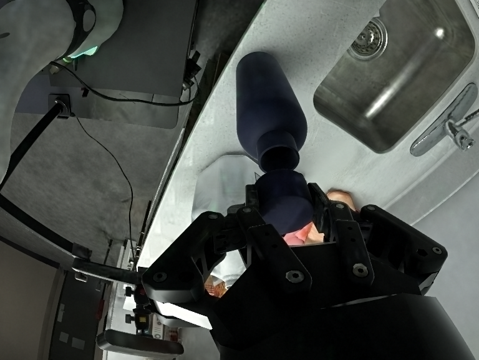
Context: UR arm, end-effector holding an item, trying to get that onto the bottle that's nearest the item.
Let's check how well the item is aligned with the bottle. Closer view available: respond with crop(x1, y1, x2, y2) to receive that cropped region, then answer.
crop(220, 110, 360, 250)
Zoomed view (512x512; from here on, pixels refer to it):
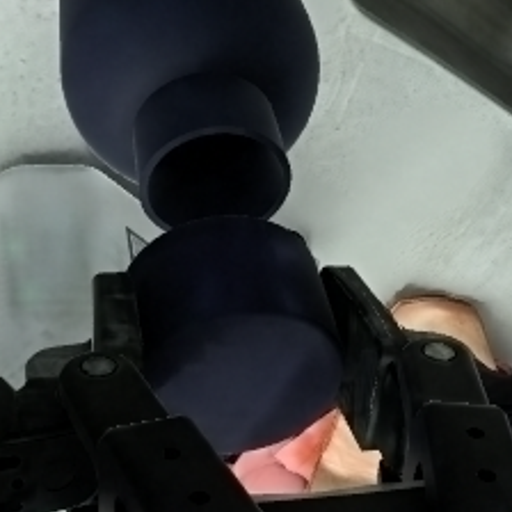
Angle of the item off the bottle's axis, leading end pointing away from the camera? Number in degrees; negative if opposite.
5.8
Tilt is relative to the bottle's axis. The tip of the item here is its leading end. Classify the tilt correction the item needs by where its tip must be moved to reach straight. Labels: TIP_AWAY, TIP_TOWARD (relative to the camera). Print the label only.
TIP_TOWARD
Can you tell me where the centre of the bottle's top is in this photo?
(215, 187)
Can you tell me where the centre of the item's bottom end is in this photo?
(219, 291)
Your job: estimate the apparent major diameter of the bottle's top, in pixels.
153 px
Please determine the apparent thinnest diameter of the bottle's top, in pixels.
112 px
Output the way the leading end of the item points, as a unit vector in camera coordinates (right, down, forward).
[-0.01, -0.66, 0.75]
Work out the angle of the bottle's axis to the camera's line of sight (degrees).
43.5°
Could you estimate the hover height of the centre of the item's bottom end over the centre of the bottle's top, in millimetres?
31.3 mm
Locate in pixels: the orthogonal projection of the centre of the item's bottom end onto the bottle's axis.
(235, 288)
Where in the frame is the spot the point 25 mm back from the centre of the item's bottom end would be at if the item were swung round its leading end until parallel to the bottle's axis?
(235, 390)
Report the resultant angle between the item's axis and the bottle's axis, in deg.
5.9°
